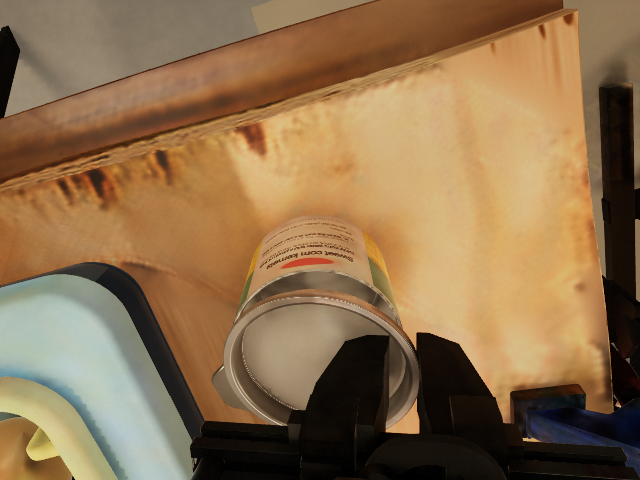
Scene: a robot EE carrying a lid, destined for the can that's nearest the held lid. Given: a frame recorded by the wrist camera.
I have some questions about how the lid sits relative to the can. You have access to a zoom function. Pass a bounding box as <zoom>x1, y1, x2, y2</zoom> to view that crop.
<zoom>200, 190, 490, 480</zoom>
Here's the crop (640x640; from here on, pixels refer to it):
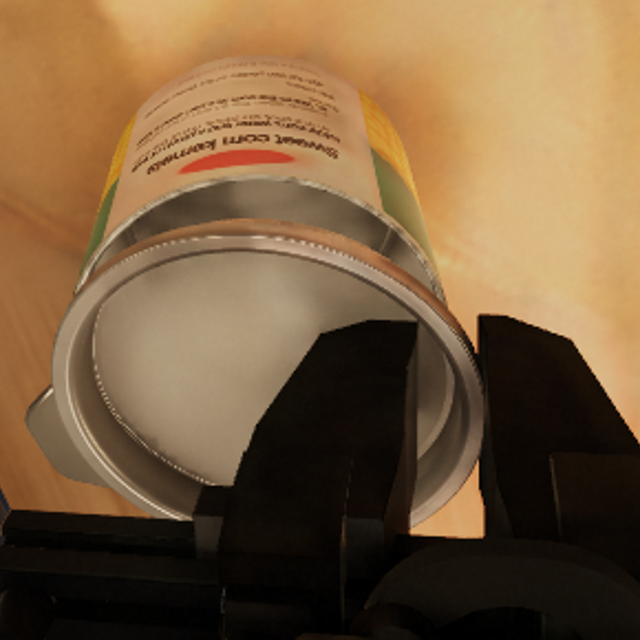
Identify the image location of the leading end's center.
[272, 365]
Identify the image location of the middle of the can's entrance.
[259, 346]
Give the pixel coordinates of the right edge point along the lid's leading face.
[459, 384]
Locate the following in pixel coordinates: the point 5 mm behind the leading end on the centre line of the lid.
[267, 389]
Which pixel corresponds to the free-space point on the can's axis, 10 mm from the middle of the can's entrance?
[259, 384]
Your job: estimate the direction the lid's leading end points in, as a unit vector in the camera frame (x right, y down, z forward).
[0.14, -0.51, 0.85]
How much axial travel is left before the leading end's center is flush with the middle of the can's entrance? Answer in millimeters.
10 mm
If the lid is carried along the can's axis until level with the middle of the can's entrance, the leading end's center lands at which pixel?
[271, 329]
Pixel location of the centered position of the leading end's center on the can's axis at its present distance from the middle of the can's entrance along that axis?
[259, 383]
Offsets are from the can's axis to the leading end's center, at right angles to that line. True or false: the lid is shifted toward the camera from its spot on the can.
True
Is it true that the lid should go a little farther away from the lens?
Yes
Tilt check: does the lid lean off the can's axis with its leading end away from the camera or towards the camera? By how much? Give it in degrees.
Towards, 8.7°
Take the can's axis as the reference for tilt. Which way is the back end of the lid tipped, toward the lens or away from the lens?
Away from the lens
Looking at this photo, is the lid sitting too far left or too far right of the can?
It's sitting too far right.
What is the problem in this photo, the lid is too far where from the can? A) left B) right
B
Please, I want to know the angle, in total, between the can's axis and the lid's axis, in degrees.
11.9°
